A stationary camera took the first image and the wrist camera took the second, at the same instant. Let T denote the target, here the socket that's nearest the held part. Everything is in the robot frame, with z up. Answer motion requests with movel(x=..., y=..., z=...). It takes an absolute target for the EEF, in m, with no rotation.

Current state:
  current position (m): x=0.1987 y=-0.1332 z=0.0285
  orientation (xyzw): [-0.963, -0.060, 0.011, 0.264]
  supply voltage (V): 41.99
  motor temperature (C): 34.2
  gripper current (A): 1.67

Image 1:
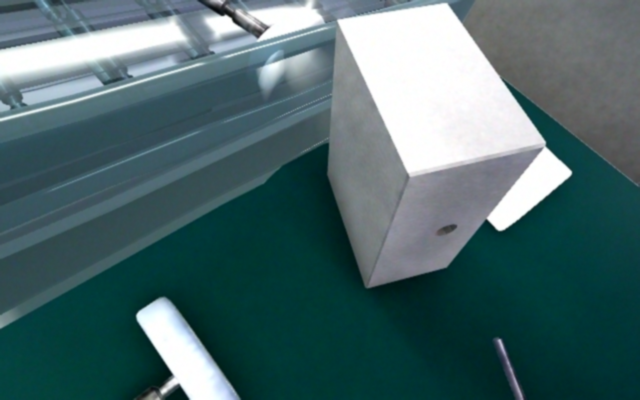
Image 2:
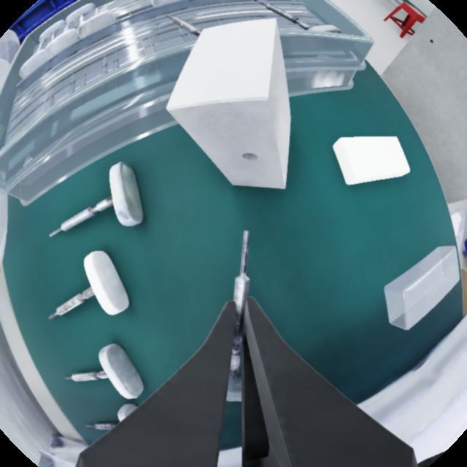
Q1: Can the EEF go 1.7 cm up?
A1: movel(x=0.1987, y=-0.1332, z=0.0455)
